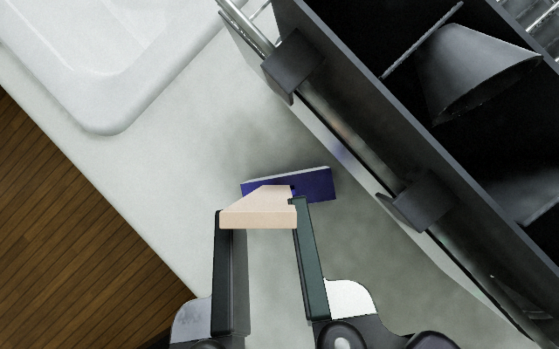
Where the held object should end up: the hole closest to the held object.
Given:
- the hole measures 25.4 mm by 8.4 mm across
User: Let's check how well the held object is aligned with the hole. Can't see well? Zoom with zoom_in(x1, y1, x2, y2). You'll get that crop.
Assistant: zoom_in(220, 140, 320, 240)
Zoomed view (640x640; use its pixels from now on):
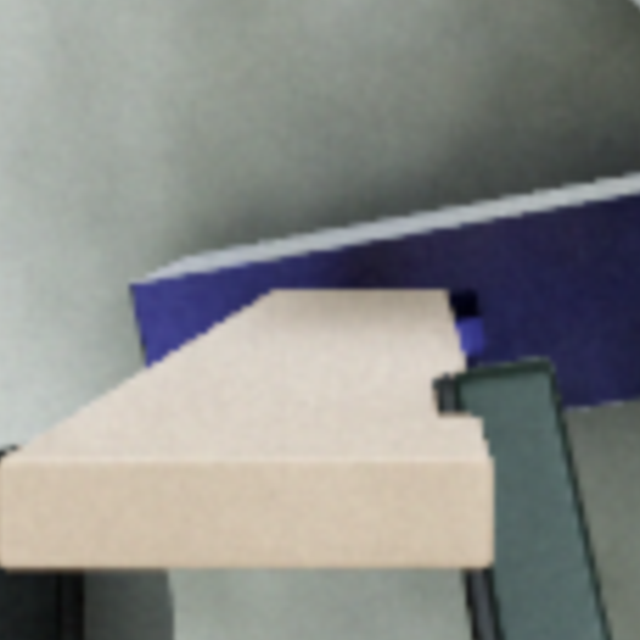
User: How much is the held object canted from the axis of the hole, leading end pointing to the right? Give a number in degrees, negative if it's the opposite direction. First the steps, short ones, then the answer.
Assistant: Leading end at (359, 308)
50 mm back along its center line: (339, 344)
If it were straight, that would be at (308, 374)
The difference has a component of 30.9 px to the right
At about 10.37 px/mm, that's 30.9 / 10.37 = 3.0 mm
Its back end leans asin(3.0 / 50) = 3° that way, so its leading end points to the left
So: -3
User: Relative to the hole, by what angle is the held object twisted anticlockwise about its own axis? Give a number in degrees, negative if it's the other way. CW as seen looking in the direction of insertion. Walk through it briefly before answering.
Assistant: Across its leading end, its midline runs from (273, 309) to (446, 308)
Matched to the hole, that would run from (274, 324) to (444, 293)
So it's rolled about 10° clockwise
So: -10
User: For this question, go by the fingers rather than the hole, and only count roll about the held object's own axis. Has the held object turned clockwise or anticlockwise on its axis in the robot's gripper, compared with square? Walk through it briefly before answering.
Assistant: Across its leading end, its midline runs from (273, 309) to (446, 308)
Square in the fingers, that would run from (274, 322) to (444, 295)
So it's rolled about 9° clockwise
So: Clockwise
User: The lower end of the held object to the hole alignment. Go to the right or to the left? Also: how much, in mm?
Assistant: Right, 2.8 mm
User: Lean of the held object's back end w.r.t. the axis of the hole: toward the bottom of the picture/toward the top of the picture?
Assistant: Up
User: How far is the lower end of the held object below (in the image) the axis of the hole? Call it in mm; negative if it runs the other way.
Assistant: -4.8
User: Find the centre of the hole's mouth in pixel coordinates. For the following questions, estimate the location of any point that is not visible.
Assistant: (386, 336)
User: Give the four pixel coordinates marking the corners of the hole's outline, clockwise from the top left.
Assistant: (286, 322), (475, 289), (486, 351), (298, 383)
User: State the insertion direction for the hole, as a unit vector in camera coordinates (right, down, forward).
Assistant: [0.08, -0.07, 0.99]
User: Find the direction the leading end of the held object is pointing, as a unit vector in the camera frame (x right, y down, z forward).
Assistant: [0.02, -0.01, 1.00]
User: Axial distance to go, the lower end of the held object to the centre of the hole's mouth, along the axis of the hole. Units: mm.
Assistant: Hard to tell from nearly end-on: roughly 4 to 26 mm. A side view would help.
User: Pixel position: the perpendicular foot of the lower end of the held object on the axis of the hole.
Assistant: (381, 345)
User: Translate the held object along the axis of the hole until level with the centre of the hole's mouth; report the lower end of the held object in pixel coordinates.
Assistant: (365, 301)
